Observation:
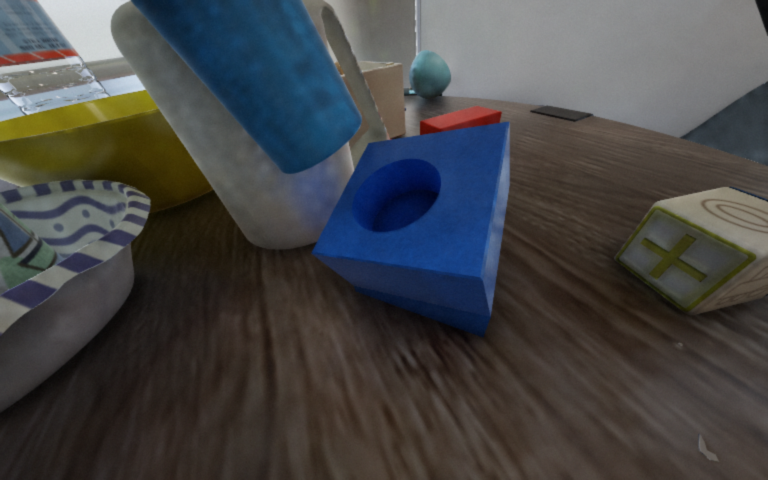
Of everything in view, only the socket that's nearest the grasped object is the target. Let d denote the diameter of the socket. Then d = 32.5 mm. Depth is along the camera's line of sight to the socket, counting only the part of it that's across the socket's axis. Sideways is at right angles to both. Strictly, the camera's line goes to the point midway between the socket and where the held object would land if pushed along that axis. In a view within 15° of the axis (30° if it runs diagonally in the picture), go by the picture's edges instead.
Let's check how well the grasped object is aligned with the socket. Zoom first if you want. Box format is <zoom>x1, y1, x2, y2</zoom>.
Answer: <zoom>180, 0, 550, 370</zoom>
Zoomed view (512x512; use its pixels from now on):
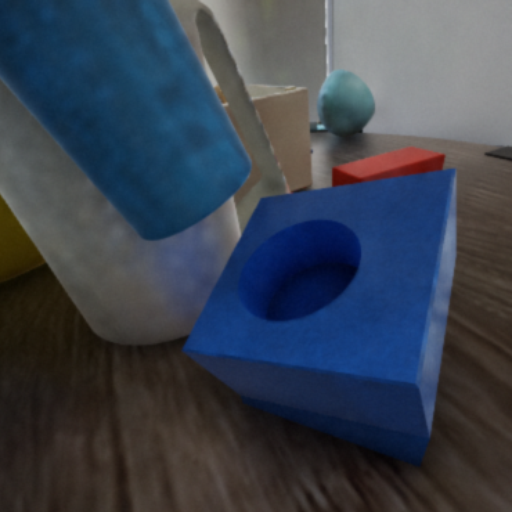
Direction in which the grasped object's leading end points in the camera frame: [0.43, 0.62, 0.65]
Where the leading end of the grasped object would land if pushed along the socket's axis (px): (244, 266)
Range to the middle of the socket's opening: 8.3 cm
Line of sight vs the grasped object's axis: 75.1°
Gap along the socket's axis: 22 mm
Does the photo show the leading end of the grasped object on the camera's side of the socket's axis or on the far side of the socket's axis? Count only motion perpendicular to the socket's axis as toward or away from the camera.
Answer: Far side
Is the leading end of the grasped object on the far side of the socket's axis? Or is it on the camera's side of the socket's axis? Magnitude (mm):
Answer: Far side, 11 mm
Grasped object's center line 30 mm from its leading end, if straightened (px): (78, 37)
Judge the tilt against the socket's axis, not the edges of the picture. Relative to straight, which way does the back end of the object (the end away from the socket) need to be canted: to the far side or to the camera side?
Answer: Camera side
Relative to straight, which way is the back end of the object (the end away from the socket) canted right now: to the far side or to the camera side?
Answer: Far side
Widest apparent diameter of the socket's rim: 133 px
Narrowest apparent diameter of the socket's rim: 88 px
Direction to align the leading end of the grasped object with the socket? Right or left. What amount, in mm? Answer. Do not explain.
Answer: Right, 11 mm
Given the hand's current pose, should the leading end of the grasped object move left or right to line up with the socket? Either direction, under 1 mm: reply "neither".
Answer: Right
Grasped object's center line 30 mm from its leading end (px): (83, 35)
